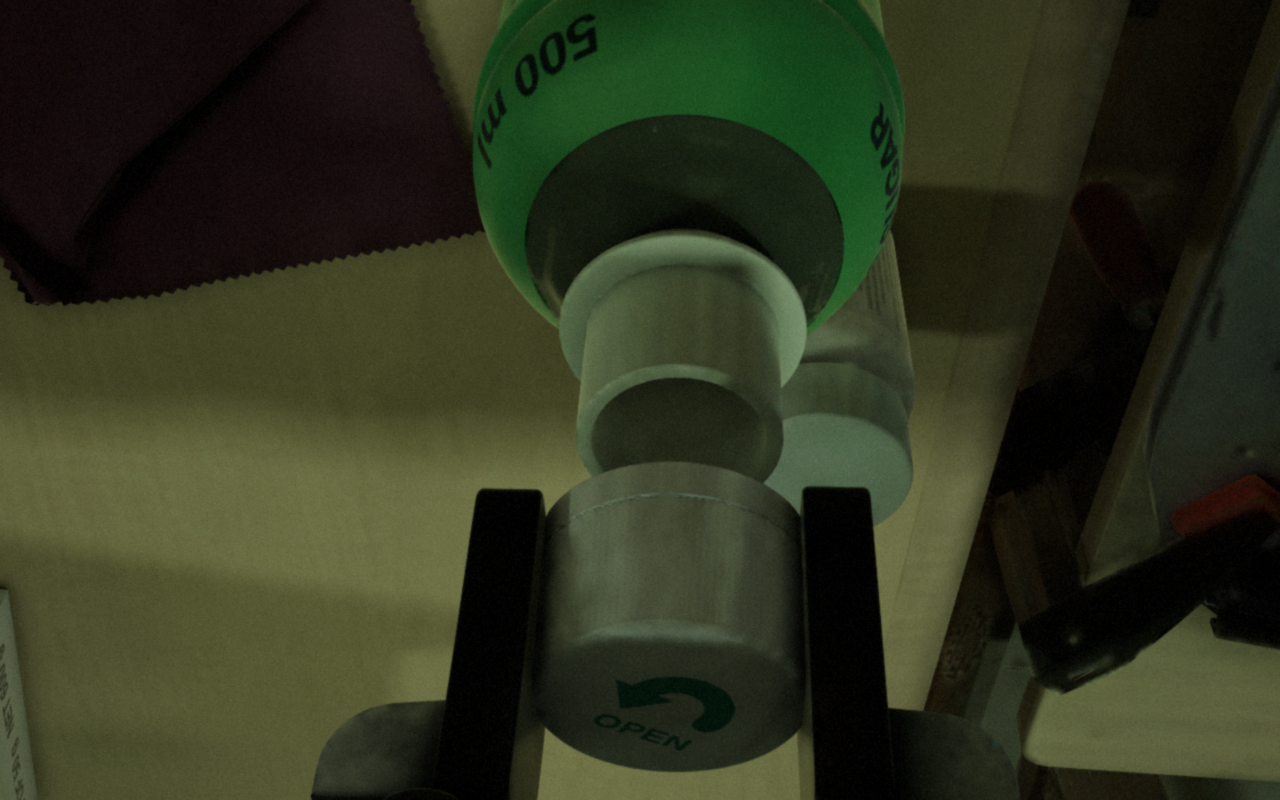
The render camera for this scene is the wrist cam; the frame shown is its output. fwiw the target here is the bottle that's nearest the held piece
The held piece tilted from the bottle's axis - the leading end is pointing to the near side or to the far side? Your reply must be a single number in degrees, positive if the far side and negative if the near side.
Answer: -4

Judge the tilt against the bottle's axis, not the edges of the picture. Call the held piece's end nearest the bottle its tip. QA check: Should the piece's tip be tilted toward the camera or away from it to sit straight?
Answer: The tip should be tilted 4° away from the camera.

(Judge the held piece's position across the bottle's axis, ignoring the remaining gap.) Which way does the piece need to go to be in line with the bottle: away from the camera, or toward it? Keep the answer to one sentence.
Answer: It needs to go toward the camera.

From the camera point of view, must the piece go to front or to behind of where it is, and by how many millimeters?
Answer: To front, 1.7 mm

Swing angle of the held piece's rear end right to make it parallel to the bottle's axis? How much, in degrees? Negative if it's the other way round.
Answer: 0

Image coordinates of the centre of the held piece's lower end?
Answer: (674,547)

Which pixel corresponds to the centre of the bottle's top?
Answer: (679,443)

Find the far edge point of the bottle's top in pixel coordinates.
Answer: (676,514)

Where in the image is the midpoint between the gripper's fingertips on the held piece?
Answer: (674,538)

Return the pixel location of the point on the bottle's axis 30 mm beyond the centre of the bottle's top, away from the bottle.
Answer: (673,644)

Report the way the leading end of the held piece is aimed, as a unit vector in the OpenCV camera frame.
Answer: [0.04, -0.73, 0.68]

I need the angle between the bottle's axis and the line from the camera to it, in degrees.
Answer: 45°

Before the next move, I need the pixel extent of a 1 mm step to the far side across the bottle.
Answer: 5.9

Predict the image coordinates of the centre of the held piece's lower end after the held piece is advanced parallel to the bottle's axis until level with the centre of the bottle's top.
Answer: (677,453)
